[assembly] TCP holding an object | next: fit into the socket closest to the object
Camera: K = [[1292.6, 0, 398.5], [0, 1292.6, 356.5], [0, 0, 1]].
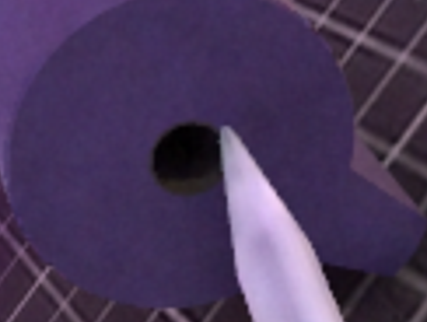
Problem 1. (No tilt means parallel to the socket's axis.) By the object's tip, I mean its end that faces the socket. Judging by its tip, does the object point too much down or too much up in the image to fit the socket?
up
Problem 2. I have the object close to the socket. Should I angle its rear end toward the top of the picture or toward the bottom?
Top
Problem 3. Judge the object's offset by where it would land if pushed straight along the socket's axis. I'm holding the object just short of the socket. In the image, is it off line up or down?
up
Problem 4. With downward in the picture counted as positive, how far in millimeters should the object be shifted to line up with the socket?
+2.6 mm
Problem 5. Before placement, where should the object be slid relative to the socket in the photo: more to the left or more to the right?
It should be slid more to the left.
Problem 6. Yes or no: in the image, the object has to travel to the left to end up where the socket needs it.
Yes
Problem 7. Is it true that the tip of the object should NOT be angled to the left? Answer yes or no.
no
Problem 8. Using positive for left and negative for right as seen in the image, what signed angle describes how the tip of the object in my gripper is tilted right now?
-4°
